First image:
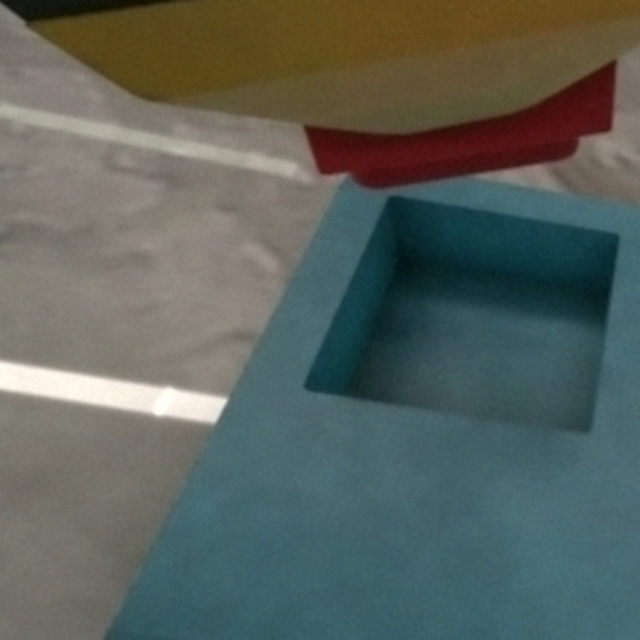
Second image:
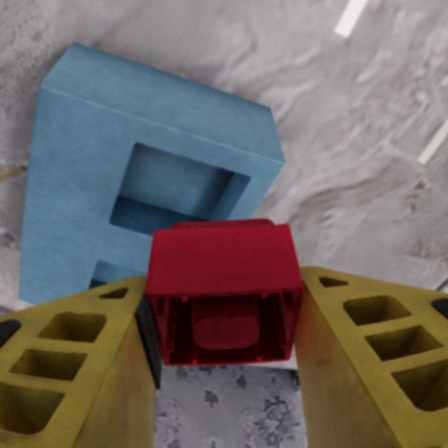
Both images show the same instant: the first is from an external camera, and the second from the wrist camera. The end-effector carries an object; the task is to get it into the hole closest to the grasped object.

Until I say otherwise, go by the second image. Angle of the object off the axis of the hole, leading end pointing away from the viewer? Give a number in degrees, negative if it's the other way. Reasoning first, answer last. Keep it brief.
If it were straight, the object would be seen about 51° from end-on
It's seen about 47° from end-on
Its tail end leans 51 - 47 = 4° toward the viewer, so its leading end points away from the viewer
=> 4
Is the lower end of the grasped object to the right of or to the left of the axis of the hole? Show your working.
Leading end at (222, 256), hole at (175, 202)
Gap along the axis ≈ 22.3 mm
Pushed straight in, it lands at (220, 200)
Its miss has a component of 44.9 px to the right
Scale that way ≈ 3.26 px/mm
Offset = 44.9 / 3.26 = 13.8 mm
=> right
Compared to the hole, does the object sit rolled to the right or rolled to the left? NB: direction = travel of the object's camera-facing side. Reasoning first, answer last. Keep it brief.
Across its leading end, its midline runs from (172, 258) to (272, 253)
Matched to the hole, that would run from (175, 243) to (267, 267)
So it's rolled about 24° to the left
=> left
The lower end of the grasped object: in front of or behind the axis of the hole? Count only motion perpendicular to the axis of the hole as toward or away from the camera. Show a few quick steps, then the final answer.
The second image: leading end at (222, 256), hole at (175, 202)
The first image: leading end at (453, 106), hole at (480, 302)
Let g be the gap along the axis, d the offset away from the second image's camera, and s the offset to the right in the second image
s ≈ 13.8 mm
In the second image it looks 13.4 mm out along the axis: 0.69 g + 0.72 d - 0.06 s = 13.4
In the first image it looks -2.9 mm across the axis (right is positive): 0.99 d - 0.11 s = -2.9
Solving: g = 22.1 mm, d = -1.4 mm
=> in front
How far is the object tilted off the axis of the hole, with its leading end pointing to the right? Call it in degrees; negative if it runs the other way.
0
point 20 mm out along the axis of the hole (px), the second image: (171, 252)
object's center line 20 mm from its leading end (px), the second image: (225, 317)
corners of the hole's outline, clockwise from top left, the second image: (135, 141), (252, 176), (208, 250), (108, 223)
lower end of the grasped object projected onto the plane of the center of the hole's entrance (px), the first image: (459, 231)
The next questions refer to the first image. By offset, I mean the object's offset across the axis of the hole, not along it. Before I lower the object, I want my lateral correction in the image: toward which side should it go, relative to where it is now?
The right.
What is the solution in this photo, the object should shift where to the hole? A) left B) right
B
